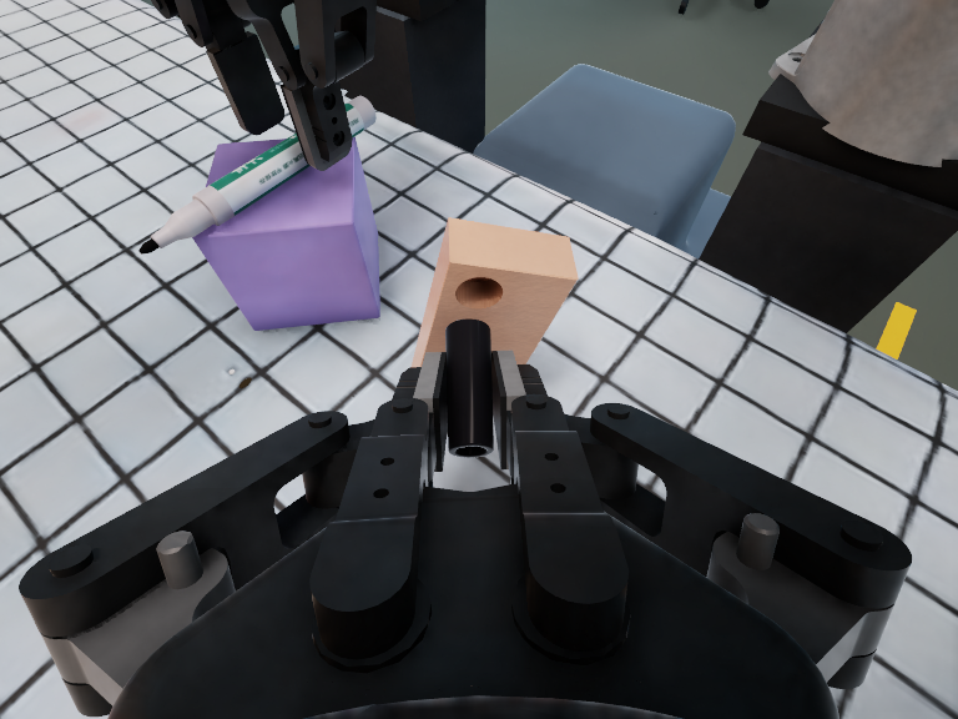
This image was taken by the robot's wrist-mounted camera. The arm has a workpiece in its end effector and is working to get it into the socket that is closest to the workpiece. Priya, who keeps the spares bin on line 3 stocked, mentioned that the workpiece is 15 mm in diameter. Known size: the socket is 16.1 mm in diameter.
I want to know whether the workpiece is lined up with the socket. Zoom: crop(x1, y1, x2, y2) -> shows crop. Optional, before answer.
crop(300, 180, 610, 490)
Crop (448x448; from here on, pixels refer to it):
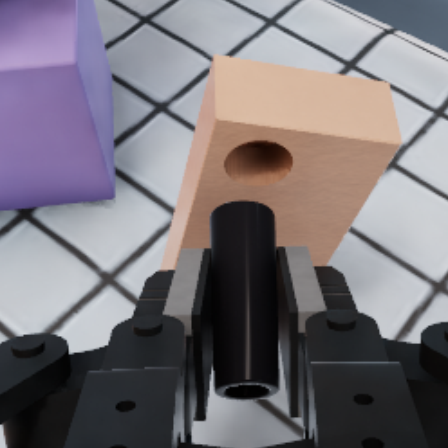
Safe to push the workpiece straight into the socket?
Not yet. Tilt the workpiece's rear end 5° towards the camera, pivoting on its leading end. Move the workpiece 4.5 mm right and 4.1 mm towards the camera. Then guide it straight in.
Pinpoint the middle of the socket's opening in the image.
[258, 164]
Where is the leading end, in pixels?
[242, 217]
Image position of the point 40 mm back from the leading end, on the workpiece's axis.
[246, 385]
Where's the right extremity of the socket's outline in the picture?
[293, 162]
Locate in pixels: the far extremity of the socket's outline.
[259, 186]
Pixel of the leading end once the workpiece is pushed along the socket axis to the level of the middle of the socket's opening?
[240, 176]
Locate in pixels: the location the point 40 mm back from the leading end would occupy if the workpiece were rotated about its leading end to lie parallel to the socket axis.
[250, 379]
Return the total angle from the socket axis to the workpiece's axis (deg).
5°
